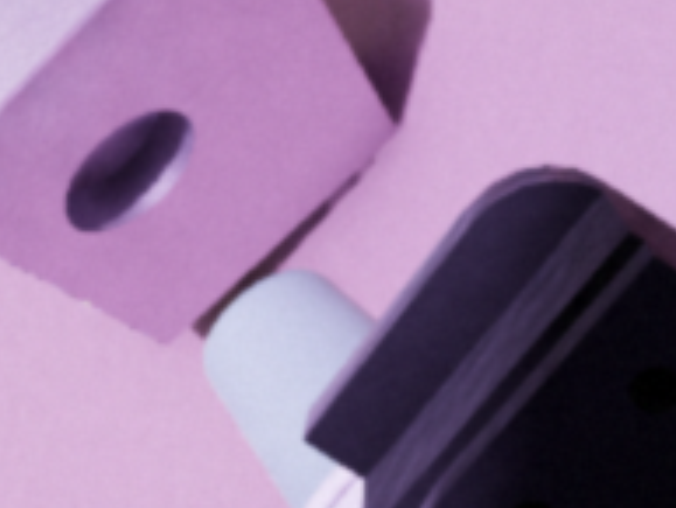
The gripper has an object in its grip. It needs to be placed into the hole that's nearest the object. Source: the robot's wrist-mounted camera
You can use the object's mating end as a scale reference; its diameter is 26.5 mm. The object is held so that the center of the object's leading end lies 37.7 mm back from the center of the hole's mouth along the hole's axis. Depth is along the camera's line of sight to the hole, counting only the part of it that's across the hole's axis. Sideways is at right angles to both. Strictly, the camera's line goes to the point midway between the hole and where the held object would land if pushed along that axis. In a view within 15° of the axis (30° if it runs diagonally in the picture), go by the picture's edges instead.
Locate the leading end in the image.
[263, 324]
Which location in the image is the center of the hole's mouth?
[130, 173]
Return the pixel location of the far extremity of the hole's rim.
[156, 202]
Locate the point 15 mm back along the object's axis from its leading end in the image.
[318, 387]
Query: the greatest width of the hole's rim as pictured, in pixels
158 px
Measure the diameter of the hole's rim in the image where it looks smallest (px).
82 px
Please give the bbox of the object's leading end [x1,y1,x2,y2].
[199, 264, 326, 380]
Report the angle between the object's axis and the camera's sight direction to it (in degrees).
59°
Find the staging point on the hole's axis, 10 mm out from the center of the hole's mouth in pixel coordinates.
[163, 211]
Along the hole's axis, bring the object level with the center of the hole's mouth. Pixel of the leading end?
[131, 172]
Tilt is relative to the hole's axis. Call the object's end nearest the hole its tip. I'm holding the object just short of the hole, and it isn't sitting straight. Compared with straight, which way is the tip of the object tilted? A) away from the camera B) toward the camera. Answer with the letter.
A
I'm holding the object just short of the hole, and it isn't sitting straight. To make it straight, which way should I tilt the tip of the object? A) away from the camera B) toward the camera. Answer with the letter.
B
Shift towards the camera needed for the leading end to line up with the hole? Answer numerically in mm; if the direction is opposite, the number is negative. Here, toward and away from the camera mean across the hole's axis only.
-0.2
